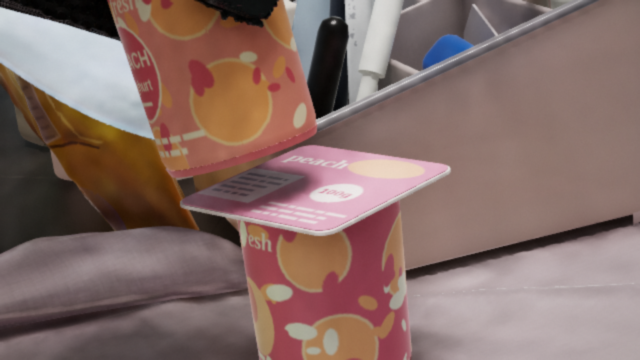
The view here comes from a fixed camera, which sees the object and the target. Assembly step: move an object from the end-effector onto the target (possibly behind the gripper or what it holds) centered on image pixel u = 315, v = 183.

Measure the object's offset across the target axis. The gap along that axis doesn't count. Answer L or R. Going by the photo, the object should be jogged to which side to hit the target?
R
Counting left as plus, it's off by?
20.7 mm
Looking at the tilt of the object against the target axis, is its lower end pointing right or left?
right
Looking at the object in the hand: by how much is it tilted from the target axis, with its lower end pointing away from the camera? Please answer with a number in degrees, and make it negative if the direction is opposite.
-10
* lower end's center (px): (243, 153)
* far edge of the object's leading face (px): (246, 143)
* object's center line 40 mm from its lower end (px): (204, 27)
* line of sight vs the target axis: 72 degrees
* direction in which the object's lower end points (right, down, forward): [0.29, 0.95, 0.15]
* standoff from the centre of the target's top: 12.3 mm
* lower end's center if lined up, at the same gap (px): (311, 145)
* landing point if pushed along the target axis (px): (249, 190)
